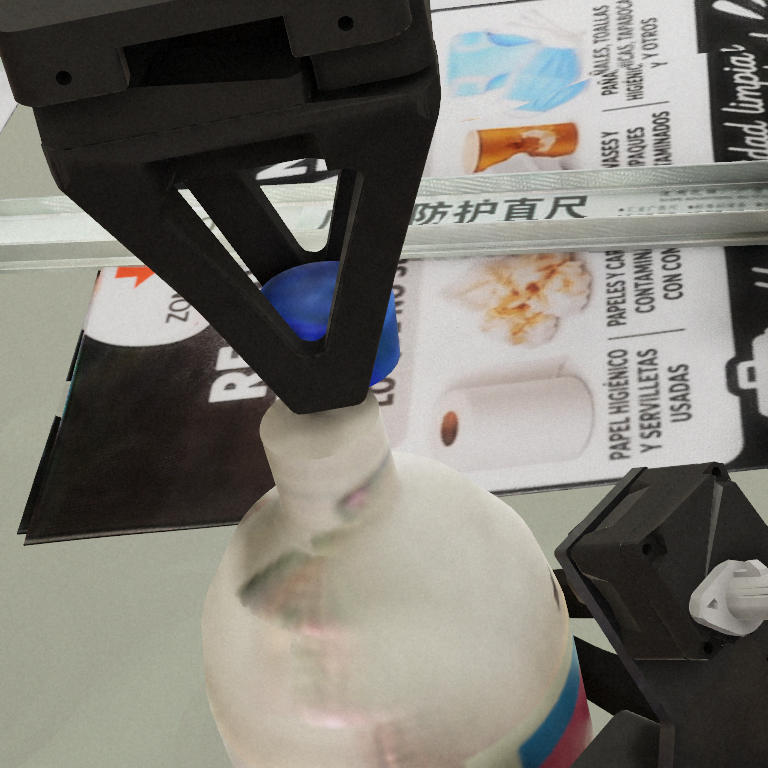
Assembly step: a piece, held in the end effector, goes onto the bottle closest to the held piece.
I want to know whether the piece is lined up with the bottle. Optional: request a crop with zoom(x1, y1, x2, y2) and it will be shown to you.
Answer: zoom(140, 220, 440, 520)
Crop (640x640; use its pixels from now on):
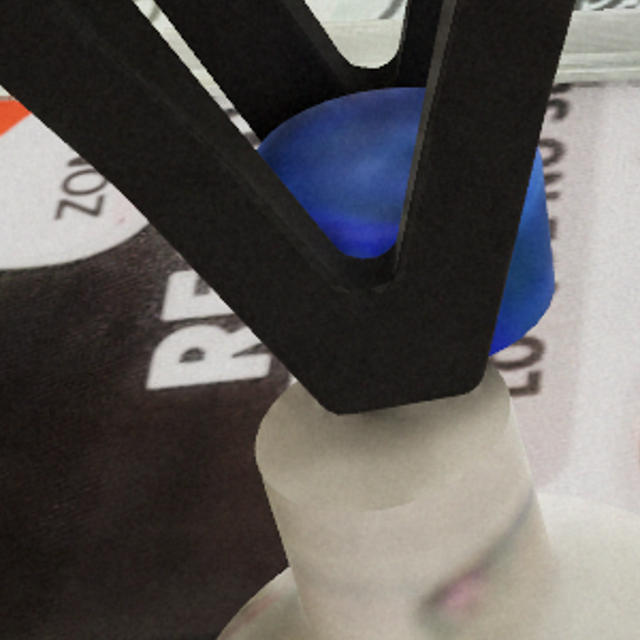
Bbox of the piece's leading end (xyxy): [255, 216, 554, 379]
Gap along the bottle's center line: 4.8 mm

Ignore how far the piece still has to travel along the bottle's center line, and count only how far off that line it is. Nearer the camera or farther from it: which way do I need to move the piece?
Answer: Nearer the camera.

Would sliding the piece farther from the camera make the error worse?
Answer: Yes
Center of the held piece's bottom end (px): (404, 295)

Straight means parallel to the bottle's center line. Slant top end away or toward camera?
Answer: toward

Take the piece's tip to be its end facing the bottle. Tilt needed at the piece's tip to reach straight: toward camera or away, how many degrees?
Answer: Away, 4°

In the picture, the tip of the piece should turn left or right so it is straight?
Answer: right

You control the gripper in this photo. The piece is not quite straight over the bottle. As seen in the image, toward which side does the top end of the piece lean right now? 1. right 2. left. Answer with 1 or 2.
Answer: 1
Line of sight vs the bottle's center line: 52°
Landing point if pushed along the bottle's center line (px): (416, 334)
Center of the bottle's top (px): (382, 424)
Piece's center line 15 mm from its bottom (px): (386, 158)
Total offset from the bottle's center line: 12.9 mm
